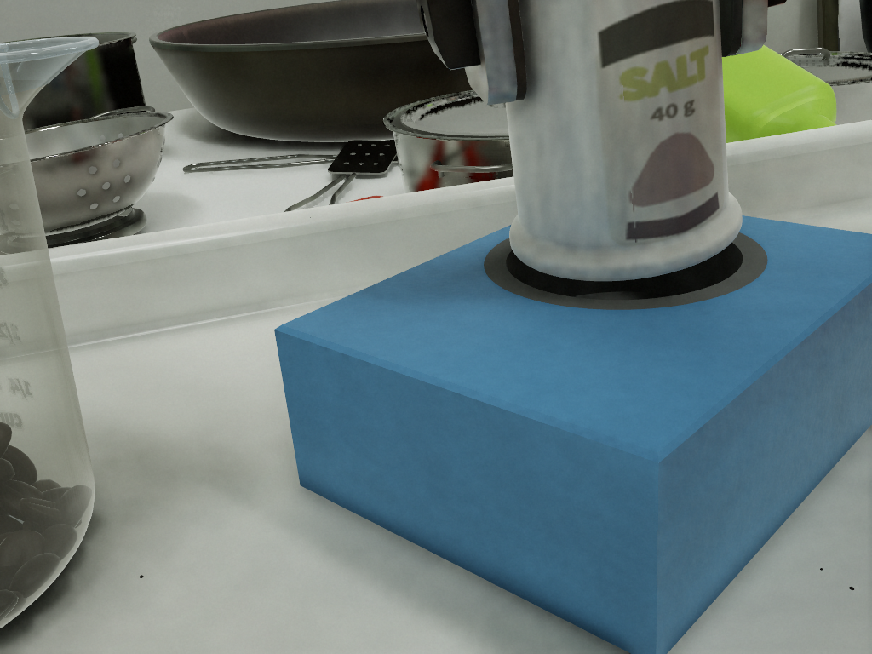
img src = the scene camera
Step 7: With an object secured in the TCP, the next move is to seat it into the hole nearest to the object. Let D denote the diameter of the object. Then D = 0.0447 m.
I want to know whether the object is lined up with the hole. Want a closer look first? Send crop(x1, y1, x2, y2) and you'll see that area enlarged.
crop(412, 0, 872, 460)
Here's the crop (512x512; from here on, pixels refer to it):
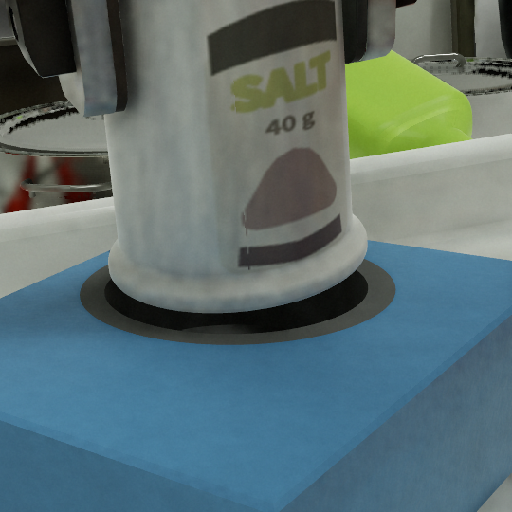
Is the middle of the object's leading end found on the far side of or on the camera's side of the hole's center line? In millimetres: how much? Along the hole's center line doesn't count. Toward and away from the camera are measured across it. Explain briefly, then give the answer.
Leading end at (235, 258), hole at (233, 285)
Gap along the axis ≈ 5.3 mm
Pushed straight in, it lands at (235, 286)
Its miss has a component of 1.1 px towards the camera
Scale that way ≈ 1.87 px/mm
Offset = 1.1 / 1.87 = 0.6 mm
Answer: 0.6 mm to the camera's side
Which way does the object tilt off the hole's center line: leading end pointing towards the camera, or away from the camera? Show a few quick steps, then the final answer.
Leading end at (235, 258)
30 mm back along its center line: (221, 90)
If it were straight, that would be at (234, 85)
The difference has a component of 2.9 px towards the camera
At about 1.0 px/mm, that's 2.9 / 1.0 = 2.9 mm
Its tail end leans asin(2.9 / 30) = 6° that way, so its leading end points away from the camera
Answer: Away
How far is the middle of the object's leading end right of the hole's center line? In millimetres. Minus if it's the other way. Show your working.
Leading end at (235, 258), hole at (233, 285)
Gap along the axis ≈ 5.3 mm
Pushed straight in, it lands at (235, 286)
Its miss has a component of 2.1 px right
Scale that way ≈ 5.67 px/mm
Offset = 2.1 / 5.67 = 0.4 mm
Answer: 0.4
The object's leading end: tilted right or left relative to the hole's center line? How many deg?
4° right
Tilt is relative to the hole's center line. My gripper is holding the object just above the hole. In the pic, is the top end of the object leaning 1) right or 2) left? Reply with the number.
2
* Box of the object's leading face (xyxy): [109, 211, 367, 316]
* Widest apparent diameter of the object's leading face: 259 px
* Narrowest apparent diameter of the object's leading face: 102 px
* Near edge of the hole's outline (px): (233, 334)
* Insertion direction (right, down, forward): [0.08, 0.91, 0.40]
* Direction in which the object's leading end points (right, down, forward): [0.17, 0.87, 0.47]
